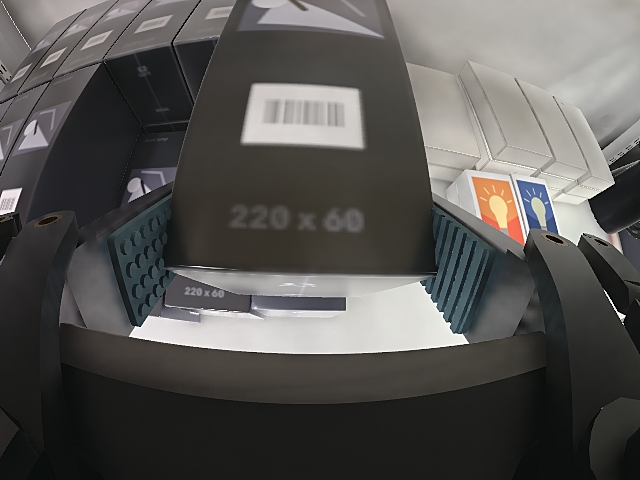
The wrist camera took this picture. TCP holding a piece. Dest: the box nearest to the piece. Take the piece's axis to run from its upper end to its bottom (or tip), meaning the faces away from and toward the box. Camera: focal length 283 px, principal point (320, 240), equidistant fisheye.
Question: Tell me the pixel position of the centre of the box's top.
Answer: (301, 199)
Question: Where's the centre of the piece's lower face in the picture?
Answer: (302, 156)
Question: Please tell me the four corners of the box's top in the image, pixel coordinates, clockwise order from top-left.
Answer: (268, 118), (341, 120), (346, 311), (250, 309)
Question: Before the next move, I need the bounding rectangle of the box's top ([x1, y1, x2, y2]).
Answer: [250, 118, 346, 311]
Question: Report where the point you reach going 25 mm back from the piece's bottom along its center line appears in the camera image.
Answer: (303, 135)
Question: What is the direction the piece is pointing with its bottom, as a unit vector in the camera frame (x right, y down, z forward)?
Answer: [-0.09, 0.25, 0.96]
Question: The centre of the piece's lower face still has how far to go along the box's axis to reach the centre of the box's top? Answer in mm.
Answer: 57.4 mm
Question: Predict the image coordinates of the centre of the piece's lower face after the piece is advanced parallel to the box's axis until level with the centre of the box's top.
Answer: (301, 194)
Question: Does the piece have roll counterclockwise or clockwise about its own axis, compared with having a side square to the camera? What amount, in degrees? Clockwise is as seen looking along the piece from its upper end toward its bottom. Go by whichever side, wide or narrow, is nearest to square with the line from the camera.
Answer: 0.8° counterclockwise
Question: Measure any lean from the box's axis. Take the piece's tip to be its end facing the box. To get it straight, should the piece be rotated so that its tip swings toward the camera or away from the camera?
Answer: Toward the camera
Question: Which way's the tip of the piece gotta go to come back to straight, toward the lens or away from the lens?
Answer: Toward
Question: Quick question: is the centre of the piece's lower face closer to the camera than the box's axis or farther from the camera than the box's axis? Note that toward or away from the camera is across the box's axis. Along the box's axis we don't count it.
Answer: farther
